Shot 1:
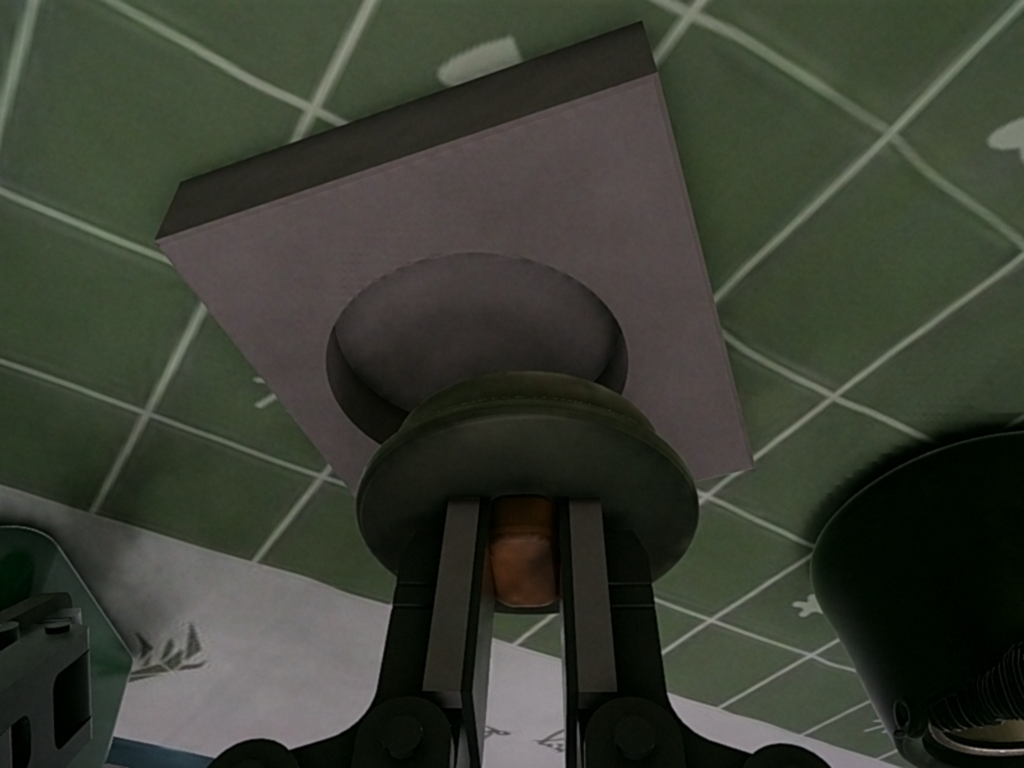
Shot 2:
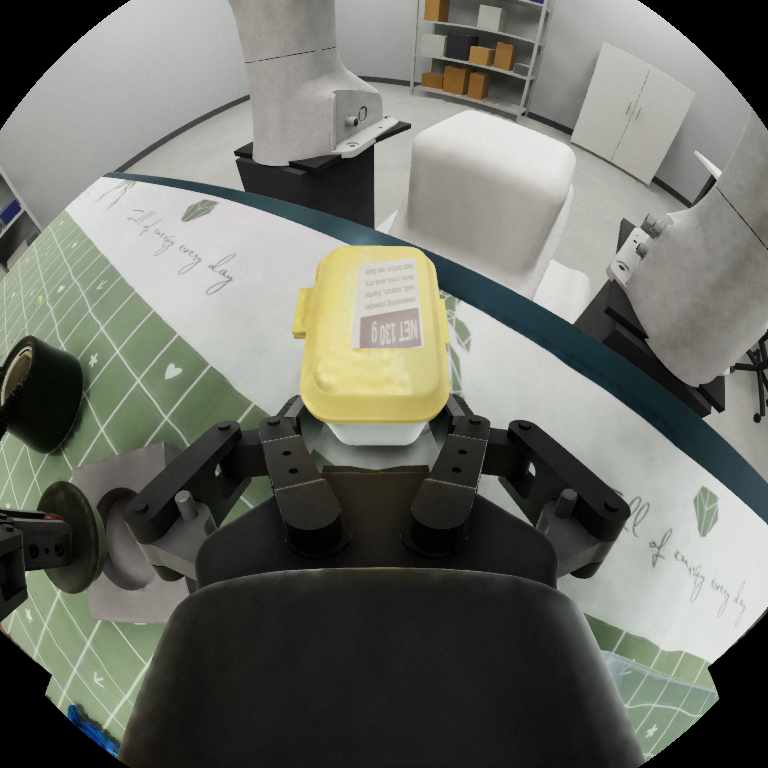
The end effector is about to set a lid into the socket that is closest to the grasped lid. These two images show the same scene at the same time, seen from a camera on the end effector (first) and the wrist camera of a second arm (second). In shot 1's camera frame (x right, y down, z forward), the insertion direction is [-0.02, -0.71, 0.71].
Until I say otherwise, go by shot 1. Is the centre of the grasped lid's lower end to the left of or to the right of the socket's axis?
Right
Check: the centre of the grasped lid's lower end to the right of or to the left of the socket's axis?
Right
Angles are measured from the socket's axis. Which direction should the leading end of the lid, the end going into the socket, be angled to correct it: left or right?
left
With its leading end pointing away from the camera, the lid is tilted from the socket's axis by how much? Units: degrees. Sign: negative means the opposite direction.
-1
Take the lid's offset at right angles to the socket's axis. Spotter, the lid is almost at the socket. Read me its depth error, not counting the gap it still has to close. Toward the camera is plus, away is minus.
+4 mm
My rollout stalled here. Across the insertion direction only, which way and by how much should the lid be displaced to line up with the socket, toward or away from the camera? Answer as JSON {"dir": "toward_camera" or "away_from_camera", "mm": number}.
{"dir": "away_from_camera", "mm": 4}
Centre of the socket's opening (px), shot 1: [477, 374]
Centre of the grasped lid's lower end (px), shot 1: [527, 464]
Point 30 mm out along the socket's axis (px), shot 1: [476, 488]
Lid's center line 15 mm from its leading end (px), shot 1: [526, 532]
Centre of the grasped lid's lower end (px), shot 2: [79, 538]
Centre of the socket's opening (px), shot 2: [122, 538]
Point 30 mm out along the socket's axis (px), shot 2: [86, 536]
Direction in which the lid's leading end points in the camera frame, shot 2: [-0.06, 0.43, 0.90]
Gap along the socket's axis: 28 mm
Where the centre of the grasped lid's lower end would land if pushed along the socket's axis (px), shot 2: [112, 541]
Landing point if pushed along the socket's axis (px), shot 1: [522, 359]
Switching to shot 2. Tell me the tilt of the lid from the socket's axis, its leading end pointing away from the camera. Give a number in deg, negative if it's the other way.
+2
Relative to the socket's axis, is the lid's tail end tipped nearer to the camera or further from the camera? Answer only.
Nearer
